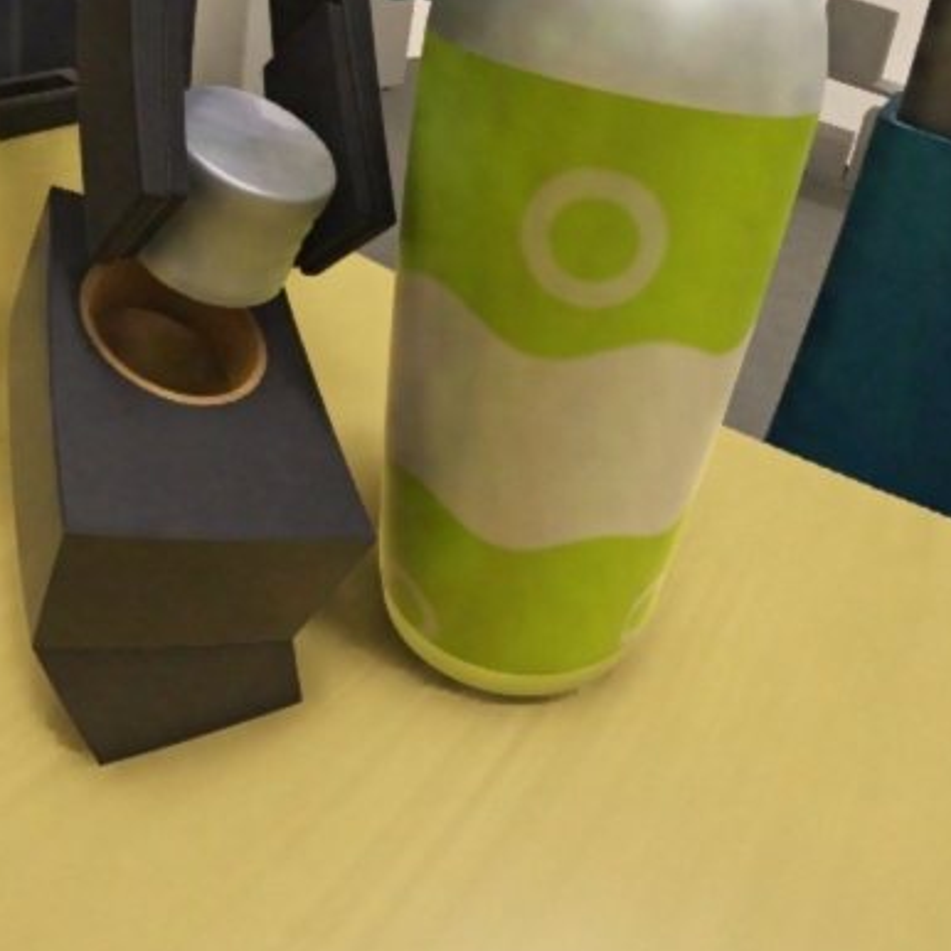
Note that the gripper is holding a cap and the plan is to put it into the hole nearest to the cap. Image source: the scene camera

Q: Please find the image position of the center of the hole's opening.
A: (175, 322)
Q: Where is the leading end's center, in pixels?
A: (205, 248)
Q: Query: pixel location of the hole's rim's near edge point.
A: (148, 382)
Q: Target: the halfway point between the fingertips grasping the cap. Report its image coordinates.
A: (244, 238)
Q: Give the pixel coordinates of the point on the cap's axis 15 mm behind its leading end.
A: (237, 175)
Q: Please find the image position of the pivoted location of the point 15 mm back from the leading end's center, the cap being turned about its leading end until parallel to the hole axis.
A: (242, 176)
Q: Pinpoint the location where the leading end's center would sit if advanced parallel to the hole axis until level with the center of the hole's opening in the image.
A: (172, 315)
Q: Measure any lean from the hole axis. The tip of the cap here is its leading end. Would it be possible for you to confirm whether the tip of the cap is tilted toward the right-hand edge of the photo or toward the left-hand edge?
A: It is tilted toward the right-hand edge.
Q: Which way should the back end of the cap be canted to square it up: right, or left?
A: It should be canted right.
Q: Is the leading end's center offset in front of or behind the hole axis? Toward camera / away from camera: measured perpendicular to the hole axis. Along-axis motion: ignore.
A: Behind
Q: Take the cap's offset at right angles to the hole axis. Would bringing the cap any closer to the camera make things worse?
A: No
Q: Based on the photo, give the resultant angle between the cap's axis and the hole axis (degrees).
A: 3
